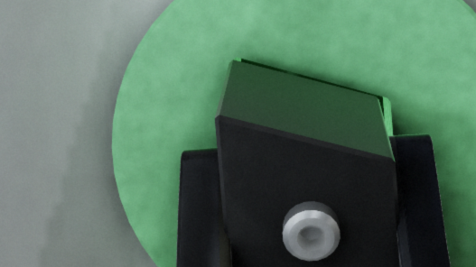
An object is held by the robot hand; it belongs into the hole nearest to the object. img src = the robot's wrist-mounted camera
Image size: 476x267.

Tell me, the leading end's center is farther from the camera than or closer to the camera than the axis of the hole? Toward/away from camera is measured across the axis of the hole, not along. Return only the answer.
closer
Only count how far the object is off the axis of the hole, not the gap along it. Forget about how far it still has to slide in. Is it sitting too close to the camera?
Yes
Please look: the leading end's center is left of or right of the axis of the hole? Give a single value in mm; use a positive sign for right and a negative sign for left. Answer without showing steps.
-1.1
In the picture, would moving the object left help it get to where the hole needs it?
No
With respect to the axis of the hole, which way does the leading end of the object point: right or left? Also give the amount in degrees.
0°
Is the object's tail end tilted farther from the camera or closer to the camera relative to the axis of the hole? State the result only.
farther
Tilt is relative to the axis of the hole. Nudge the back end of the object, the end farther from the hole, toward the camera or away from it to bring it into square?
Toward the camera
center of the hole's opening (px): (318, 151)
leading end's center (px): (311, 142)
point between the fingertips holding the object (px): (311, 166)
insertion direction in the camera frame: [-0.01, -0.18, 0.98]
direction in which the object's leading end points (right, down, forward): [-0.01, -0.30, 0.95]
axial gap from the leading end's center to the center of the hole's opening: 2.6 mm
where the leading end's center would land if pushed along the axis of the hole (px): (311, 137)
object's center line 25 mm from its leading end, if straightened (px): (312, 195)
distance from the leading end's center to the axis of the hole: 2.8 mm
